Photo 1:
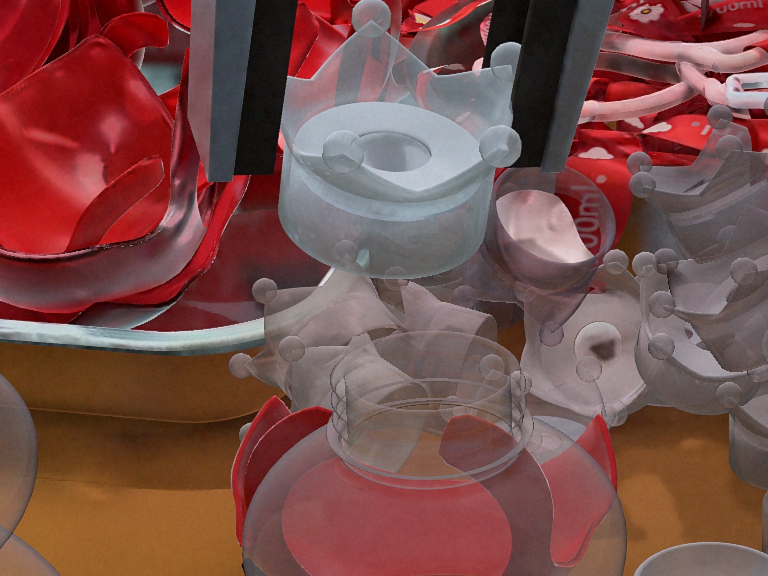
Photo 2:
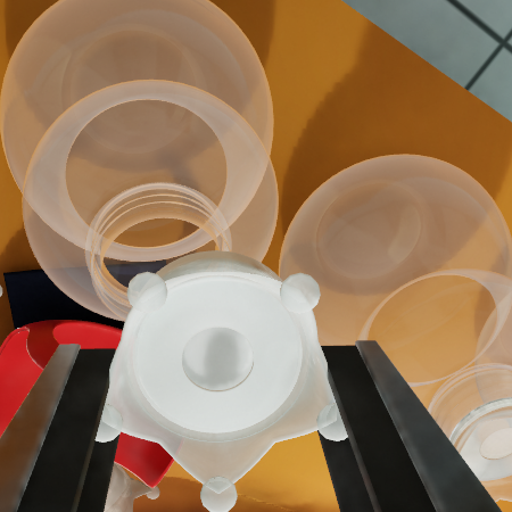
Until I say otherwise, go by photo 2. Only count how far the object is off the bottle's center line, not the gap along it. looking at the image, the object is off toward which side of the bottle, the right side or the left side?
the right side
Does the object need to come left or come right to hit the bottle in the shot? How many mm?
Left, 9 mm
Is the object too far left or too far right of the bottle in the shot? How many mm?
Right, 9 mm
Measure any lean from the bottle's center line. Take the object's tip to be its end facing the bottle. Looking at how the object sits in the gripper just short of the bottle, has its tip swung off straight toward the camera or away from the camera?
Its tip has swung 14.5° away from the camera.
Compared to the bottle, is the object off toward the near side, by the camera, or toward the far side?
Toward the near side, 4 mm.
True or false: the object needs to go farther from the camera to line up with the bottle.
True
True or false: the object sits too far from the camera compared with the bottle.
False
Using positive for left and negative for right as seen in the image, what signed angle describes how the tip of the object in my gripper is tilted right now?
-3.0°
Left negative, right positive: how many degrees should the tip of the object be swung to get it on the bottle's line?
-3.0°
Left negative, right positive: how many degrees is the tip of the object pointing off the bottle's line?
3.0°
